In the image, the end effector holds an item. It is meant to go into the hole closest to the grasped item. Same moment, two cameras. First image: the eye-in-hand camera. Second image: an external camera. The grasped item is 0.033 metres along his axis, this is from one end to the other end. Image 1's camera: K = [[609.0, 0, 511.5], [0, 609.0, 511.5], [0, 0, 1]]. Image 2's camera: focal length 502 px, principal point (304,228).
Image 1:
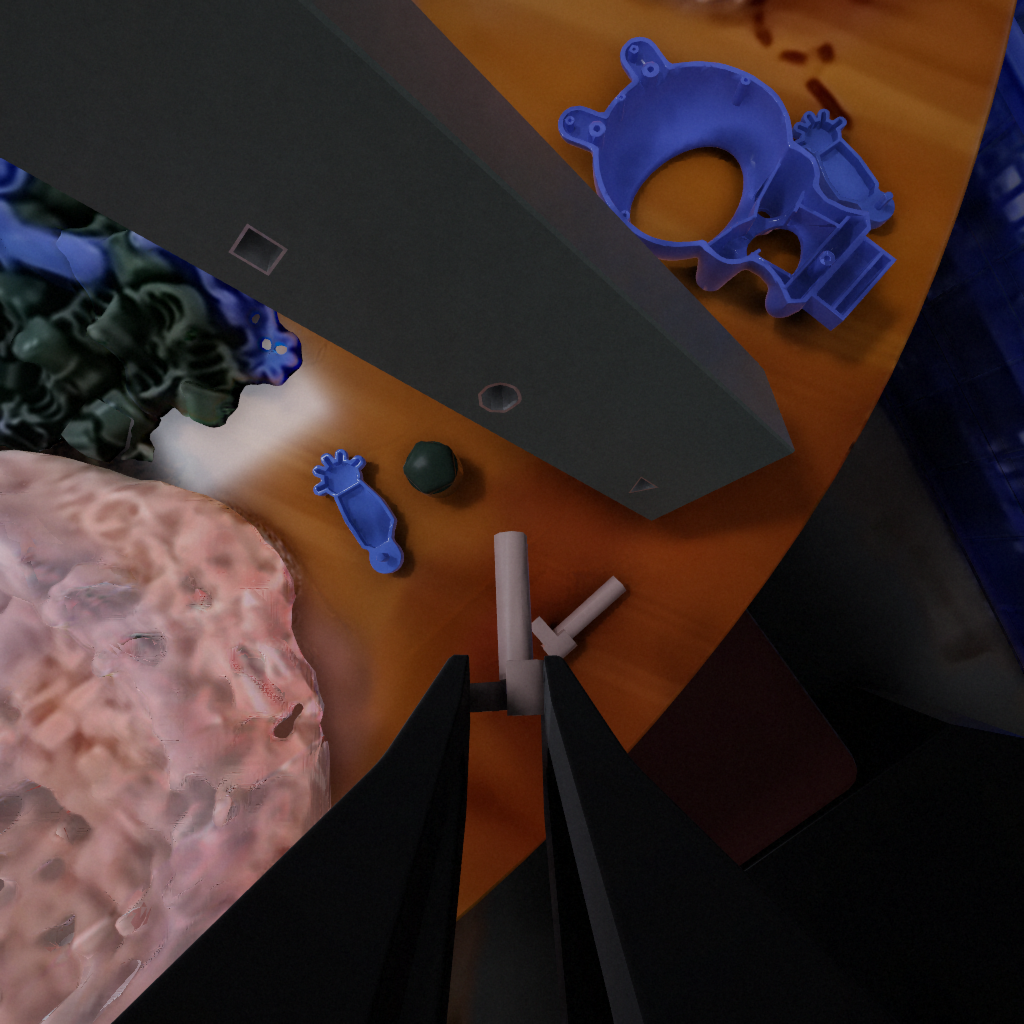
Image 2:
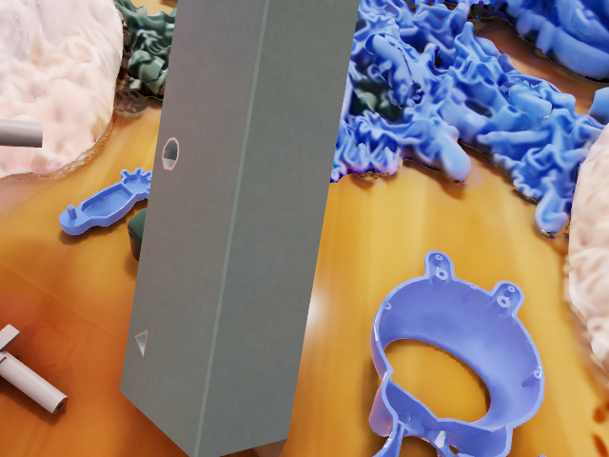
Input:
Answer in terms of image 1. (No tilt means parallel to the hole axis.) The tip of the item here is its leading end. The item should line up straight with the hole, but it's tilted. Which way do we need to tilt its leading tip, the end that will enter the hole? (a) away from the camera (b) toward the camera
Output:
a

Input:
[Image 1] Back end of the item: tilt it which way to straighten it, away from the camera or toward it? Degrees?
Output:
Toward the camera, 12°

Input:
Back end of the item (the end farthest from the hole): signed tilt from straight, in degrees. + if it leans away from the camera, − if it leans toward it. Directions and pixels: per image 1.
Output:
12°

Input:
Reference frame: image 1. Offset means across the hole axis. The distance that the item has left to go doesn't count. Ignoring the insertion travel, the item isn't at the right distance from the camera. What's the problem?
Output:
It's too far from the camera.

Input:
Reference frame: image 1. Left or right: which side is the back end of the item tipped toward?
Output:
Left

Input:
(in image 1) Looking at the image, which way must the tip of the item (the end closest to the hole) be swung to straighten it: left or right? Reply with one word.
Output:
left
